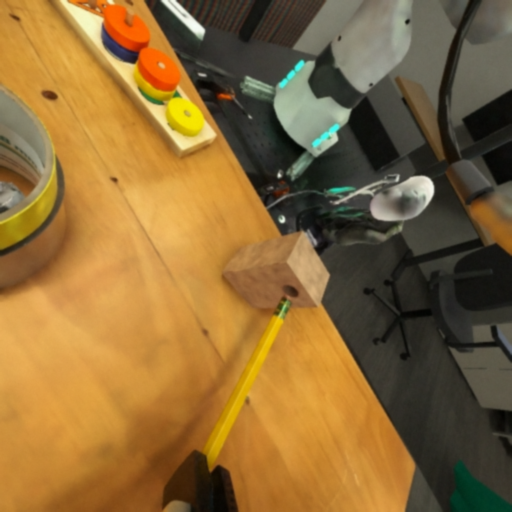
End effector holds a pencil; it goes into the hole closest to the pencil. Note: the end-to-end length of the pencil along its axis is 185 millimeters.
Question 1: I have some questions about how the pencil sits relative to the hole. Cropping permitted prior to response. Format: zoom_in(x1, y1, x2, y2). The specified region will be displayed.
zoom_in(230, 220, 330, 320)
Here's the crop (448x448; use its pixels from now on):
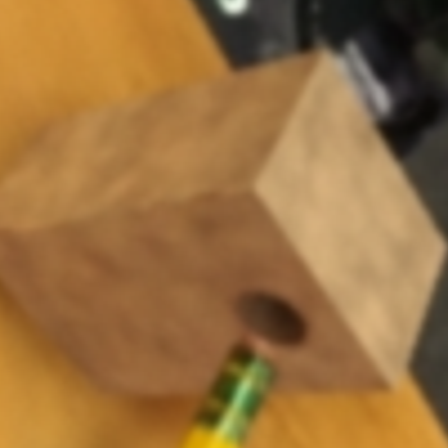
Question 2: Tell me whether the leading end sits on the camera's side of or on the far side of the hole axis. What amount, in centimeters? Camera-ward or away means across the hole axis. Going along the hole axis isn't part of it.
Camera's side, 0.92 cm
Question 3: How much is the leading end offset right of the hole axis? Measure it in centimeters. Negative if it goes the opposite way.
+0.04
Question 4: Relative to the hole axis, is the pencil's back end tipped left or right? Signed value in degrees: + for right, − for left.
-2
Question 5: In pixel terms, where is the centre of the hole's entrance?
(270, 319)
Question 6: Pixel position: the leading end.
(262, 342)
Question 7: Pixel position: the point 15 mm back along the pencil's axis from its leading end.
(222, 420)
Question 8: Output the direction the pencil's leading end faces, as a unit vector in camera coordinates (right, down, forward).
[0.47, -0.70, 0.54]
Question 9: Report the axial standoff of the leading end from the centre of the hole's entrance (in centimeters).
1.09 cm
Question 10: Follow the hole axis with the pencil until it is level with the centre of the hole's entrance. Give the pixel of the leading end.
(285, 292)
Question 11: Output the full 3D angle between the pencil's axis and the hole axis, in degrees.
5 deg
